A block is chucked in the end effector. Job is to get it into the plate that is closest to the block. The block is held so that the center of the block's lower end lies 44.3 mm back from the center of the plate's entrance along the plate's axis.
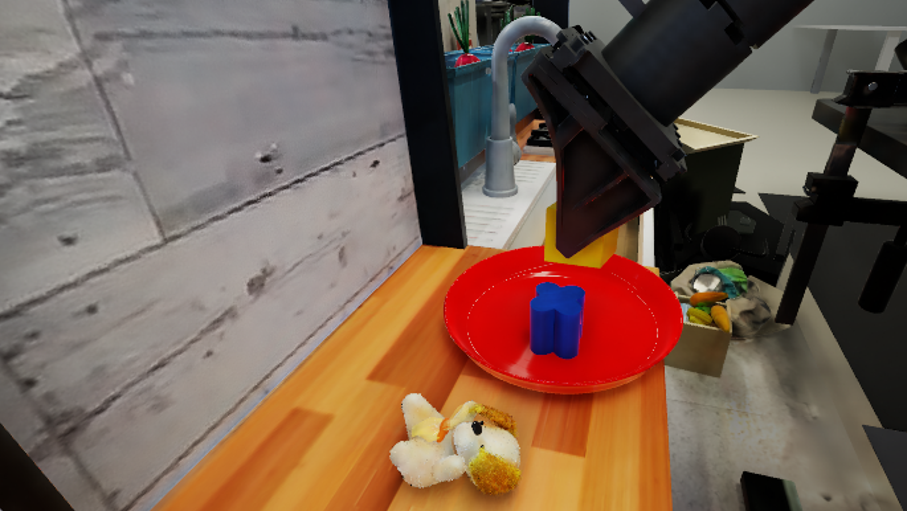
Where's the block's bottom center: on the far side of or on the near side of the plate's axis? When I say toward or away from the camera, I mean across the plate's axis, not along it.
near side
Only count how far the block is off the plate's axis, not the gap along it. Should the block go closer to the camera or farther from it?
Farther
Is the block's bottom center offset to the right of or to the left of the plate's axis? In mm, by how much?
right, 12.3 mm
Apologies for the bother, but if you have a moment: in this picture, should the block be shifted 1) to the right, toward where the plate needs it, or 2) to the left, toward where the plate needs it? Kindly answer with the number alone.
2
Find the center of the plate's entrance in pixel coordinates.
(561, 298)
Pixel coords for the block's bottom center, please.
(580, 256)
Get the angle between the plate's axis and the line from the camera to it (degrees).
56 degrees
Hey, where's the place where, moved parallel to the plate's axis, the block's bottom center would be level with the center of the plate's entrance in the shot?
(577, 307)
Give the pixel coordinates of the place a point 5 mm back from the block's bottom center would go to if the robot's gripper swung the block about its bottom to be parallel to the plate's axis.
(581, 250)
